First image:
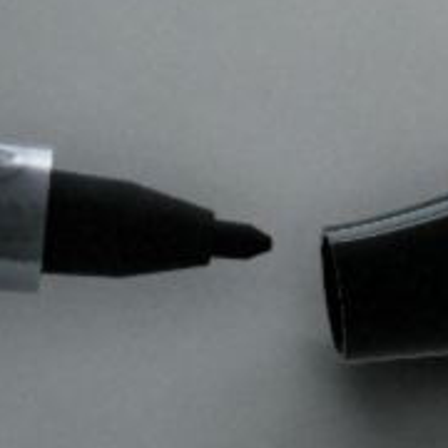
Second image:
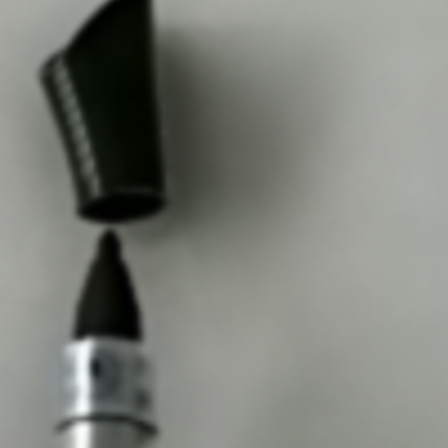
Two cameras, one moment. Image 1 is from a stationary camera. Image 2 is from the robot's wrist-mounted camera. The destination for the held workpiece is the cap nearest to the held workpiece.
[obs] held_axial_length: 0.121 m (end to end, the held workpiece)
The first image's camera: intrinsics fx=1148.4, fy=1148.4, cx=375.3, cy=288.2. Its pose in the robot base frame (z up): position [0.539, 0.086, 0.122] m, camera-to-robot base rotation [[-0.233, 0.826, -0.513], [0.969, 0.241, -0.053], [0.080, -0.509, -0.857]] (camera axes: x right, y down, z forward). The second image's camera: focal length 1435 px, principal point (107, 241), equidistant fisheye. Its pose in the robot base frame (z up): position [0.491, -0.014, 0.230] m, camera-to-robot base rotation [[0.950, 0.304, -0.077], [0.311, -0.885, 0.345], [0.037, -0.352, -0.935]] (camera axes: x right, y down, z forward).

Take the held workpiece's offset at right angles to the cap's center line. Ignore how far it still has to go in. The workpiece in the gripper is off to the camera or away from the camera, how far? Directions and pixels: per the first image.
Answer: To the camera, 4.2 mm.
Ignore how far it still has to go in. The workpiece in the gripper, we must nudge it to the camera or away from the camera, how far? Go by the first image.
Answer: Away from the camera, 4.2 mm.
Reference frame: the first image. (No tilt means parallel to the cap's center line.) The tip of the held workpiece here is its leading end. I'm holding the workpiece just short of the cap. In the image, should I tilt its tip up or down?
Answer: Up
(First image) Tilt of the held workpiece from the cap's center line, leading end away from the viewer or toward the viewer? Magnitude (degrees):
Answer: Away, 7°
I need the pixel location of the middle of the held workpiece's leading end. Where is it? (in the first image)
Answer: (272, 244)
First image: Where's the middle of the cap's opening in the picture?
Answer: (332, 295)
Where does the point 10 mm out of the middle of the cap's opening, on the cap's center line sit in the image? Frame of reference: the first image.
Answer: (244, 306)
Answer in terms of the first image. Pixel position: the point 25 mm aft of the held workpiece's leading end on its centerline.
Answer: (34, 219)
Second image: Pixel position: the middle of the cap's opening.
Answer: (123, 207)
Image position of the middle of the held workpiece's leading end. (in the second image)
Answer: (108, 229)
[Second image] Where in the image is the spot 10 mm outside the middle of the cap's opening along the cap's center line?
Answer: (130, 263)
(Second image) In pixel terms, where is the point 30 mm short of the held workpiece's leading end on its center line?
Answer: (106, 399)
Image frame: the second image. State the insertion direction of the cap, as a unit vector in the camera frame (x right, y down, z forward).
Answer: [-0.11, -0.94, 0.33]
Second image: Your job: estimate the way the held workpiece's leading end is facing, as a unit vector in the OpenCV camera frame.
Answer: [0.01, -0.85, 0.53]
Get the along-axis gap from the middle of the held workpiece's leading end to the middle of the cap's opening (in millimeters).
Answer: 6.2 mm
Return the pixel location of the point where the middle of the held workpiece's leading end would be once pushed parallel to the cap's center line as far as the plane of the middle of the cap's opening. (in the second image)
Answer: (104, 193)
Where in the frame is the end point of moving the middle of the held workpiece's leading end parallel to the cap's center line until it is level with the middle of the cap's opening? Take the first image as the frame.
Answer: (329, 237)
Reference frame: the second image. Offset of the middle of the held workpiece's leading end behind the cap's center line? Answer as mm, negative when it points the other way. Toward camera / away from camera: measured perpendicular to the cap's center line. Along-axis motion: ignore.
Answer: -7.1
